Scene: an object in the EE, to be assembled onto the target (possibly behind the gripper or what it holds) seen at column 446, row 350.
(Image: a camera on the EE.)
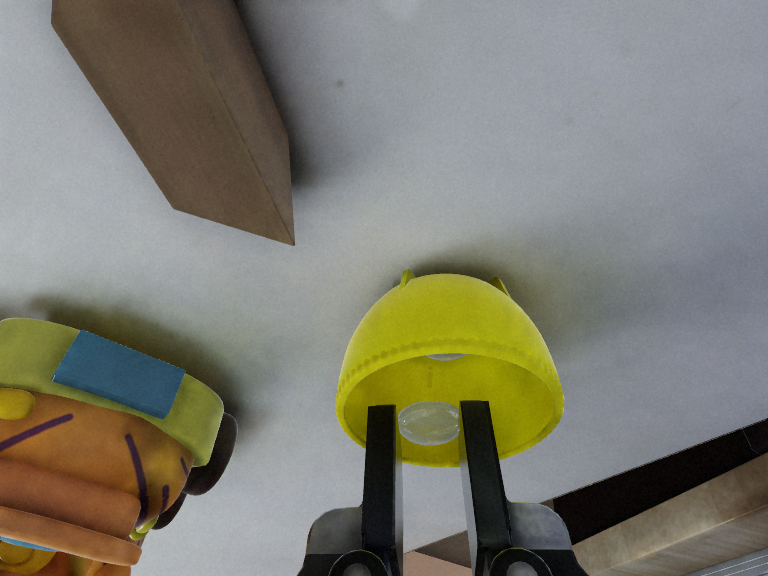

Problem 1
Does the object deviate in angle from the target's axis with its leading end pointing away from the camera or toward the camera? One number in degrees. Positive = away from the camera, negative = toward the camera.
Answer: -6

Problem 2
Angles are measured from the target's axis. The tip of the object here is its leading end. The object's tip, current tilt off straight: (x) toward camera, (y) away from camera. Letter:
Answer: x

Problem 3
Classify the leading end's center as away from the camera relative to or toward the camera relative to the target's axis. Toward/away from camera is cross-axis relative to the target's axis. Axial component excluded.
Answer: away

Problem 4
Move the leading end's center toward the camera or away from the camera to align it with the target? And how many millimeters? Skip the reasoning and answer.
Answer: toward, 4.0 mm

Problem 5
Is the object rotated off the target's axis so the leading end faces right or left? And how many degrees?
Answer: 0°
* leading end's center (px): (430, 413)
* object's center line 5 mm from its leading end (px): (431, 431)
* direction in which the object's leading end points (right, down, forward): [0.02, -0.78, 0.63]
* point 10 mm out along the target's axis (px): (448, 378)
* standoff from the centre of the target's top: 18.9 mm
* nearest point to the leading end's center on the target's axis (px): (450, 405)
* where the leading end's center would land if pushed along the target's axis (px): (428, 358)
